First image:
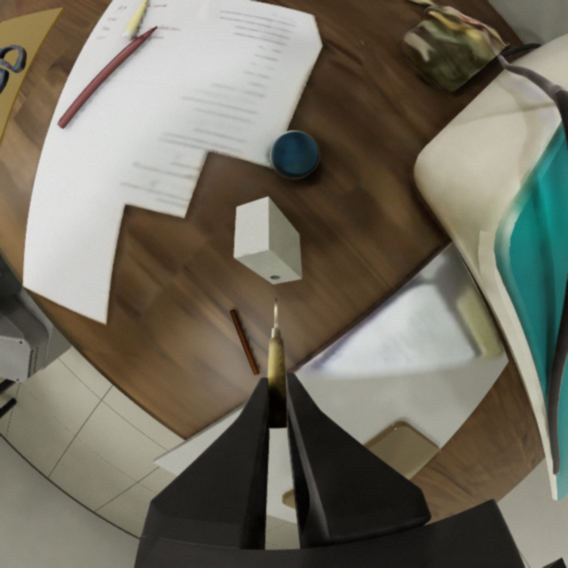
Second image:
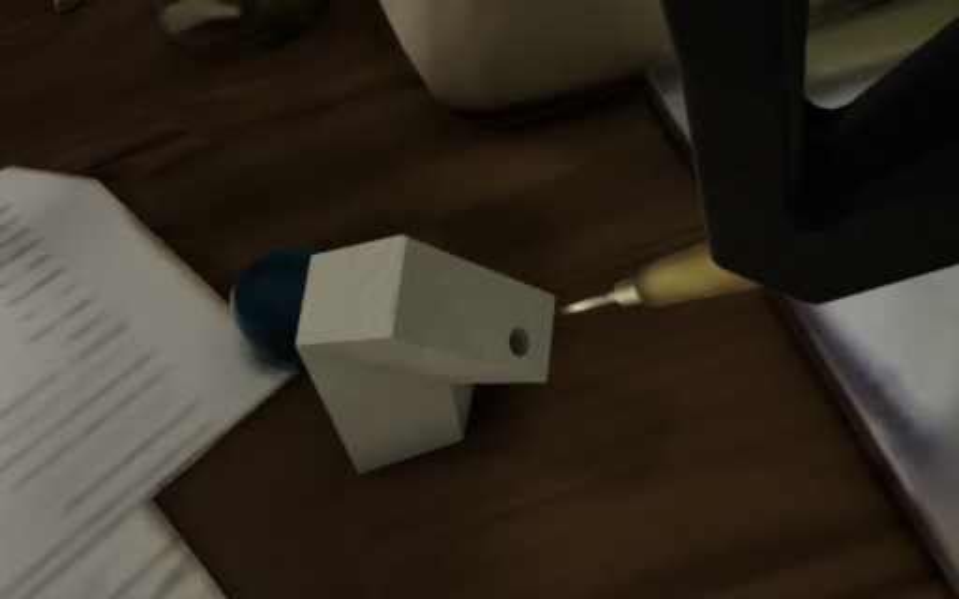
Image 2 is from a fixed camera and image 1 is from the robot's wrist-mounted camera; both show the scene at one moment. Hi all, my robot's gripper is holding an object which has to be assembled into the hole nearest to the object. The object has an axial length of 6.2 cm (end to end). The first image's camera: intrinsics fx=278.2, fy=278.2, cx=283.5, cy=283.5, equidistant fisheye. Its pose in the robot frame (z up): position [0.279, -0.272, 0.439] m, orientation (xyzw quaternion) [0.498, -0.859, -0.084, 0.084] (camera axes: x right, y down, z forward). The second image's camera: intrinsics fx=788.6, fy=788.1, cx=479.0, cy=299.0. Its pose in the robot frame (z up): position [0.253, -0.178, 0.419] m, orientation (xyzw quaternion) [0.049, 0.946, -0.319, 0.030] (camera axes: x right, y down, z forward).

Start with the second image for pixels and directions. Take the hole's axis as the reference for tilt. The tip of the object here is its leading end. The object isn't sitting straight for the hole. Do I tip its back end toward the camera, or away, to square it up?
Away

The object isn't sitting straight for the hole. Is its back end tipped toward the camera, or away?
Toward

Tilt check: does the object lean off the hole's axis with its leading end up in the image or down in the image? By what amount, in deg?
down, 7.0°

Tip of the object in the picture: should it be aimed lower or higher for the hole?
higher

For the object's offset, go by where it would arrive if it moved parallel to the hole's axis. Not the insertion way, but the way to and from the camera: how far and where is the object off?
5 mm too close to the camera

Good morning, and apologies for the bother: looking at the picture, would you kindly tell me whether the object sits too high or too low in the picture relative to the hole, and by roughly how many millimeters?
Too high, by 5 mm

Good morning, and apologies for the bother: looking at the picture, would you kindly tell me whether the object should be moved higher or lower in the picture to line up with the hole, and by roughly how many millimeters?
Lower, by 5 mm

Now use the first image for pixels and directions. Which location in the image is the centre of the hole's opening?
[275, 277]

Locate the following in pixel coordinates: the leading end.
[275, 297]

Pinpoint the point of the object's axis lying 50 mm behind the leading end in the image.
[277, 401]

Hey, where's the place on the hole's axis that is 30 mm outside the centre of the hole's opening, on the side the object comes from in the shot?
[276, 333]

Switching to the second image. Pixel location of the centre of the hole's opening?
[519, 342]

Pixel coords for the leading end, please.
[553, 313]

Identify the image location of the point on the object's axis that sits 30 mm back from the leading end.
[690, 274]

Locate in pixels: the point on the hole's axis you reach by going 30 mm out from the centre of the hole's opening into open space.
[656, 333]

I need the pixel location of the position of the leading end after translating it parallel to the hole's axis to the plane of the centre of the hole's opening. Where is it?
[498, 319]

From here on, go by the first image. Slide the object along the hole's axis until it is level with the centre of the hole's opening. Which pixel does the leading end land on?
[275, 272]
